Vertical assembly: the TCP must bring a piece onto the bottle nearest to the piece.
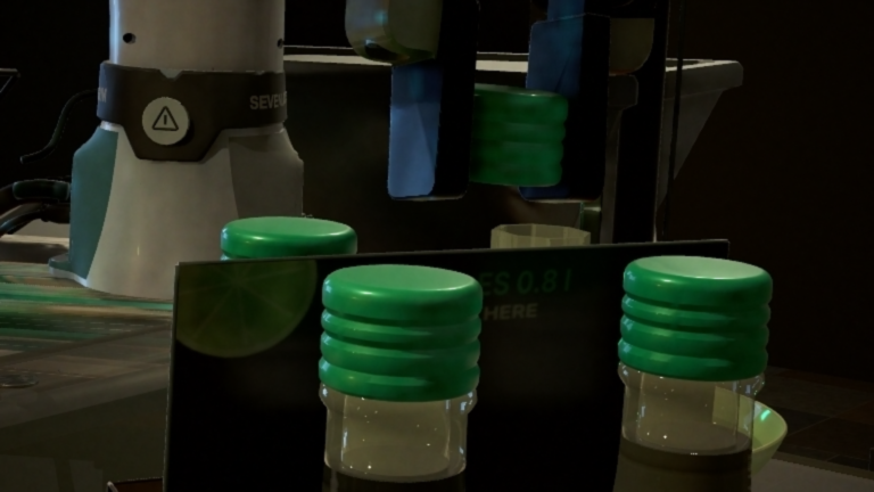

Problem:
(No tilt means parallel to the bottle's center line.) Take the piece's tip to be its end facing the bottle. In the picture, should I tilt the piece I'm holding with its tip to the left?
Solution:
No
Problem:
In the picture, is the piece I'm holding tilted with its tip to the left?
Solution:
Yes
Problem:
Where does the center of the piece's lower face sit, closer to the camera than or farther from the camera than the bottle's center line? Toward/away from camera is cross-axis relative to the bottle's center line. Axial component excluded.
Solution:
Closer
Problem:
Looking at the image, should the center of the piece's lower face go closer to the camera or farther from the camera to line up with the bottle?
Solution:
Farther
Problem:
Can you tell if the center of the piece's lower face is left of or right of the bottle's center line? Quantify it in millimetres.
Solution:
9.7 mm left
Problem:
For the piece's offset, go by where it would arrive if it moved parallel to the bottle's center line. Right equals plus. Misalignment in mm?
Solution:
-9.7 mm
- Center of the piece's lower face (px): (495, 177)
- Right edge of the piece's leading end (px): (560, 184)
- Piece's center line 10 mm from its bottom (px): (500, 127)
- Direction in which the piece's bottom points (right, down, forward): [-0.10, 0.98, 0.15]
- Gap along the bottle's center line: 11.4 mm
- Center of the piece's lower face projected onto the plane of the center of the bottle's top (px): (492, 235)
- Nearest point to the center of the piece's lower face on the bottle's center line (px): (544, 175)
